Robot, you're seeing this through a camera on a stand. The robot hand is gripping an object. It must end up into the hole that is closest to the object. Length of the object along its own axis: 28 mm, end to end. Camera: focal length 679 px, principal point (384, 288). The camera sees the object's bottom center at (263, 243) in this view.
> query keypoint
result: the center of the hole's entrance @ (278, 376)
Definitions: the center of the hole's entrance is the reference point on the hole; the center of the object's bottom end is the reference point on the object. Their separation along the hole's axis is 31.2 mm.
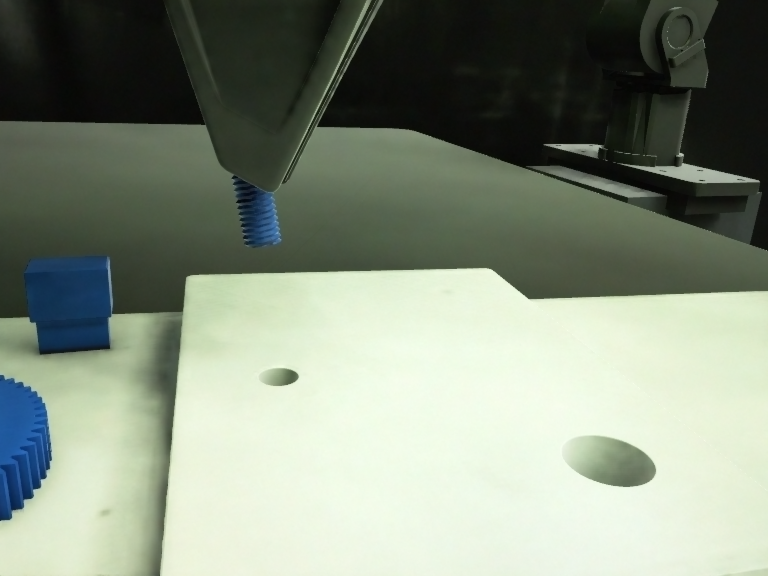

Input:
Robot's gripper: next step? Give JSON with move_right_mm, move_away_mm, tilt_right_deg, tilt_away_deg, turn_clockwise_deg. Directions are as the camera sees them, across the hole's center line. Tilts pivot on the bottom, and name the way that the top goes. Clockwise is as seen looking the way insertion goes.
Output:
{"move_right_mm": 3.3, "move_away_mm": -1.5, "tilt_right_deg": 10, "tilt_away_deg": -4, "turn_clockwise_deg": 0}
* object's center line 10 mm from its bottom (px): (254, 197)
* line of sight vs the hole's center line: 63°
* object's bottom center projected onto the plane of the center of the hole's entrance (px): (263, 373)
